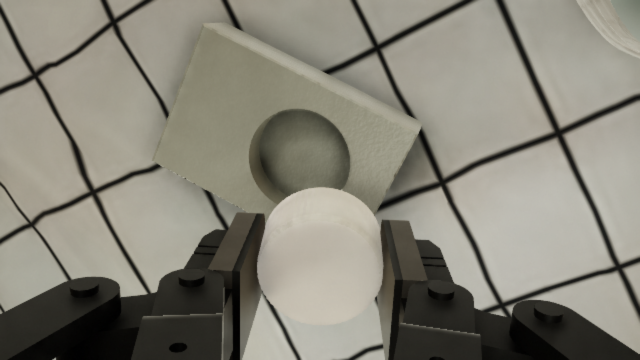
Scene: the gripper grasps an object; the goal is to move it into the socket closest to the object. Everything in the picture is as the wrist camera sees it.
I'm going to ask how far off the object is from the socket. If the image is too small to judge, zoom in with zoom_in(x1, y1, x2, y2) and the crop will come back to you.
zoom_in(200, 0, 550, 350)
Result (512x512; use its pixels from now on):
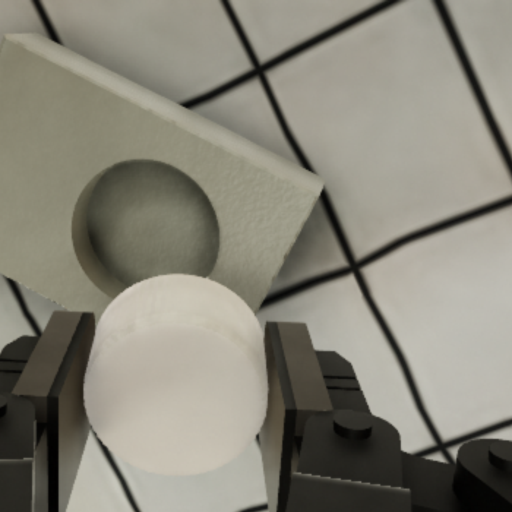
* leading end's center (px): (178, 353)
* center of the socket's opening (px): (144, 235)
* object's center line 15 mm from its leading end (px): (175, 395)
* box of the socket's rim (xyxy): [71, 159, 219, 308]
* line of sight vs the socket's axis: 20°
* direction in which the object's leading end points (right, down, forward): [0.04, -0.37, 0.93]
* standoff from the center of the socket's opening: 27.7 mm
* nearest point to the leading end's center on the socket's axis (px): (104, 271)
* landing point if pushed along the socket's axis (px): (208, 306)
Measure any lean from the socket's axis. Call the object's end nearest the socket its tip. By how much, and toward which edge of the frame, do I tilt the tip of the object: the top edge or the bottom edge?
6° toward the bottom edge
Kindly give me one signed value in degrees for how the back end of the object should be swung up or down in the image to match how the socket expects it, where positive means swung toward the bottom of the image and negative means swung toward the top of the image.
-6°
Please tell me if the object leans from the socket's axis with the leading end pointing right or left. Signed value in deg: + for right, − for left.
-11
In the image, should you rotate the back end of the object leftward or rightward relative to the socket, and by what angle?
Leftward, 11°
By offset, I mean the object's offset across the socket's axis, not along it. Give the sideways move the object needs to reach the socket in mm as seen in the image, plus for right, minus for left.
-13.8 mm
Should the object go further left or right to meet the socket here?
left
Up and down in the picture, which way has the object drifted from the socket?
Down
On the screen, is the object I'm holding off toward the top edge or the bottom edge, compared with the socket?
bottom
